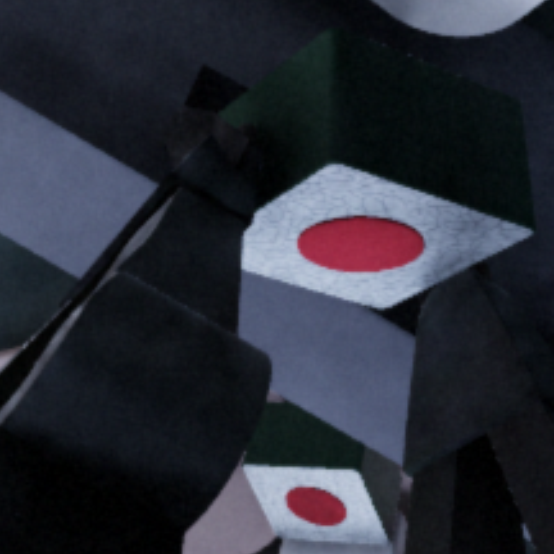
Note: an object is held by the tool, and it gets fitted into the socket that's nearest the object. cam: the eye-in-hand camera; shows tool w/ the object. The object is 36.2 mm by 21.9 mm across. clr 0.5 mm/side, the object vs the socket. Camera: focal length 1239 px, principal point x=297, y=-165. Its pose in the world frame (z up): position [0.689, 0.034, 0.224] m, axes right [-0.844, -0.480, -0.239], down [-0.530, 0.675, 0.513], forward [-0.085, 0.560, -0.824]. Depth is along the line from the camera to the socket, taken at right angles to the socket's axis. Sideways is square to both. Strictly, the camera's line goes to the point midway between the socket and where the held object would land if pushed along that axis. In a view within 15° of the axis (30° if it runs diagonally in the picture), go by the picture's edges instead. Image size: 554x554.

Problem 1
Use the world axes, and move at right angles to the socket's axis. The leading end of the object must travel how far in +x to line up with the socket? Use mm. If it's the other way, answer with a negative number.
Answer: 2.8
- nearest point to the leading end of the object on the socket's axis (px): x=303, y=126

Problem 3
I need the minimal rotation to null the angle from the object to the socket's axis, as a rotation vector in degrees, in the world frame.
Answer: [6, 0, 8]

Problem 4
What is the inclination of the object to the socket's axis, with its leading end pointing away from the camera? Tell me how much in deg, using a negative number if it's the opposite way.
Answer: 3

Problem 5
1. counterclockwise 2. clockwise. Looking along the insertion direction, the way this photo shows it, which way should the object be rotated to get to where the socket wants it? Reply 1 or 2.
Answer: 2
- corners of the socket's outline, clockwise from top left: x=203, y=61, x=375, y=165, x=350, y=264, x=162, y=152

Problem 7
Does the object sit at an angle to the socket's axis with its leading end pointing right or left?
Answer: left

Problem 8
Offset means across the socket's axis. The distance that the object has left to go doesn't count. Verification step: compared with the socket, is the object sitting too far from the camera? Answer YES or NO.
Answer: NO

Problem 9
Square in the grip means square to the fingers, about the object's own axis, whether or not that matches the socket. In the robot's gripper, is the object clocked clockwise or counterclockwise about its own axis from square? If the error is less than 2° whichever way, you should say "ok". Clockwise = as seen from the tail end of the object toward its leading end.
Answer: counterclockwise
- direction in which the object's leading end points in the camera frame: [-0.56, 0.54, 0.62]
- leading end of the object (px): x=290, y=219
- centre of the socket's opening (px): x=274, y=159
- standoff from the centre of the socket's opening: 10.7 mm
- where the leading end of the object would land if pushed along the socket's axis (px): x=259, y=252

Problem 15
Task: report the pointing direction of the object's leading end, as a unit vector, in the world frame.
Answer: [0.13, 0.99, -0.10]
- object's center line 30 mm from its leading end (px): x=407, y=146
